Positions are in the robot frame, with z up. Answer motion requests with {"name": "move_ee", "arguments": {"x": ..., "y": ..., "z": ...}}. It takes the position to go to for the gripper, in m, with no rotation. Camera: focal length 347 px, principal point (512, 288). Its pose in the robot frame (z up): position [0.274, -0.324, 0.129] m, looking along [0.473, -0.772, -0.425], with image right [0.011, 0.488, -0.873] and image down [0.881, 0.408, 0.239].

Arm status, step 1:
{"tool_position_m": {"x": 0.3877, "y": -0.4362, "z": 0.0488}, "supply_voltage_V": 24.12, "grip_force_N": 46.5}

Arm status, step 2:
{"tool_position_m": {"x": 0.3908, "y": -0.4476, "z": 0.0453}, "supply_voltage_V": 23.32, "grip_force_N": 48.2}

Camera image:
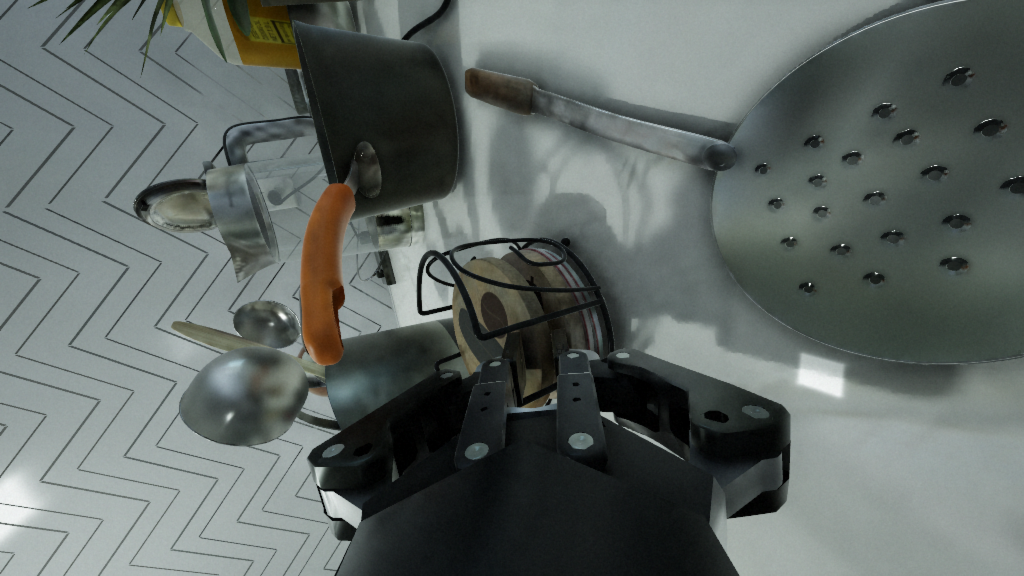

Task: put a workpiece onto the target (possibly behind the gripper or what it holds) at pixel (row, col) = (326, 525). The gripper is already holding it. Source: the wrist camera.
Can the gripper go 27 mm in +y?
{"name": "move_ee", "arguments": {"x": 0.3908, "y": -0.4206, "z": 0.0453}}
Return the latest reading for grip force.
48.2 N
